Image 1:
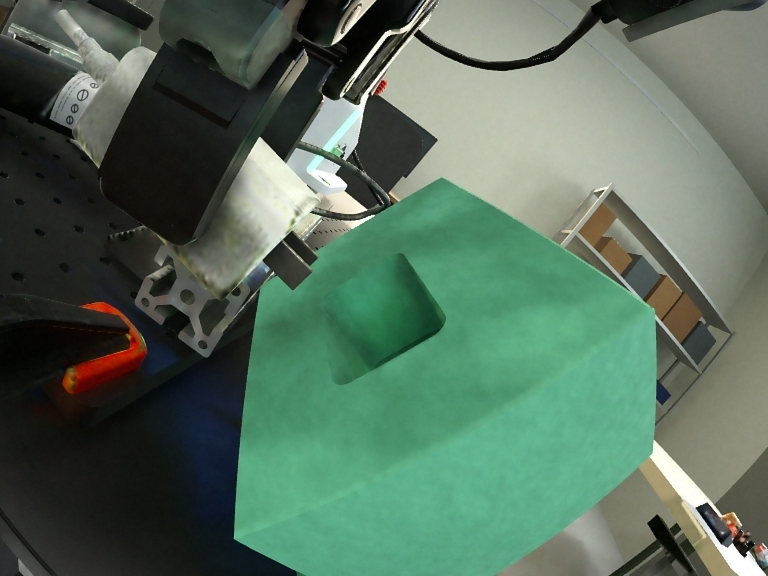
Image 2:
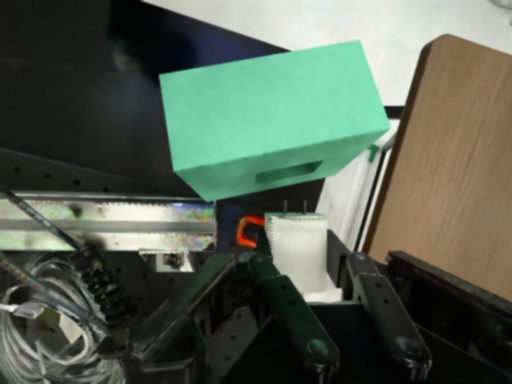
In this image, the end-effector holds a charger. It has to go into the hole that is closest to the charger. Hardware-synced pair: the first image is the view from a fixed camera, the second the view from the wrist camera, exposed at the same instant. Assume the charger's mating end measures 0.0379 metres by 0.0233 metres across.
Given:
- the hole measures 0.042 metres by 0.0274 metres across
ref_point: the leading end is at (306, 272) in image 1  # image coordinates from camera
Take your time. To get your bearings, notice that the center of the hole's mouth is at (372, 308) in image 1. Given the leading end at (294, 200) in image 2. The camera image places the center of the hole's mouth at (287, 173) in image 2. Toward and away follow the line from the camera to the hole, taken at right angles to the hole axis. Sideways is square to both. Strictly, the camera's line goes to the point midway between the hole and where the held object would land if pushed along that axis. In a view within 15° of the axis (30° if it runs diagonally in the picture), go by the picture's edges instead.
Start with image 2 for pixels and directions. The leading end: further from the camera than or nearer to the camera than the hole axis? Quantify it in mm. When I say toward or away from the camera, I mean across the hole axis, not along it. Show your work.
Image 2: leading end at (294, 200), hole at (287, 173)
Image 1: leading end at (306, 272), hole at (372, 308)
Let g be the gap along the axis, d the offset away from image 2's camera, and s the offset to the right in image 2
s ≈ 0.3 mm
In image 2 it looks 18.6 mm out along the axis: 0.97 g + 0.24 d = 18.6
In image 1 it looks -7.6 mm across the axis (right is positive): -1.0 d + 0.08 s = -7.6
Solving: g = 17.3 mm, d = 7.6 mm
=> 7.6 mm further
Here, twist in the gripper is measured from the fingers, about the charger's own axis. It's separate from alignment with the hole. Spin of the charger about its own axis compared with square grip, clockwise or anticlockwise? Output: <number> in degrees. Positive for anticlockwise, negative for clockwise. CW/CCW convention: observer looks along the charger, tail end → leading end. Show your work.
Across its leading end, its midline runs from (284, 200) to (305, 200)
Square in the fingers, that would run from (284, 200) to (305, 200)
So it's rolled about 0°
=> 0
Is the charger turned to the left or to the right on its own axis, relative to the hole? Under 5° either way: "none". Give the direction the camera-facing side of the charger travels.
none
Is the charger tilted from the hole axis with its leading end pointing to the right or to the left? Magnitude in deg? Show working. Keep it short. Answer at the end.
Leading end at (294, 200)
50 mm back along its center line: (294, 276)
If it were straight, that would be at (314, 278)
The difference has a component of 19.6 px to the left
At about 1.58 px/mm, that's 19.6 / 1.58 = 12.4 mm
Its tail end leans asin(12.4 / 50) = 14° that way, so its leading end points to the right
=> 14° right
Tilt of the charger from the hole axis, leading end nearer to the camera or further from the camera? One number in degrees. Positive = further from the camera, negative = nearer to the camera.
-10
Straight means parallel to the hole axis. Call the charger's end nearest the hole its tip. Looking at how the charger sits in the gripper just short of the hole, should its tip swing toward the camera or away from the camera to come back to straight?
Its tip should swing 10° away from the camera.
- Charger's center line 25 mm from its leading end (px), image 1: (227, 191)
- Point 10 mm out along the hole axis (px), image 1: (351, 277)
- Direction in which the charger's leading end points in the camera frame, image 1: [0.67, 0.70, 0.26]
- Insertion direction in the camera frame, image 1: [0.47, 0.74, 0.48]
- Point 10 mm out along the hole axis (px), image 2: (291, 187)
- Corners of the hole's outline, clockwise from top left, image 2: (255, 173), (325, 159), (313, 172), (255, 184)
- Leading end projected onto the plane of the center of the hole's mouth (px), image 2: (288, 175)
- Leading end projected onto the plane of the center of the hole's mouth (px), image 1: (347, 327)
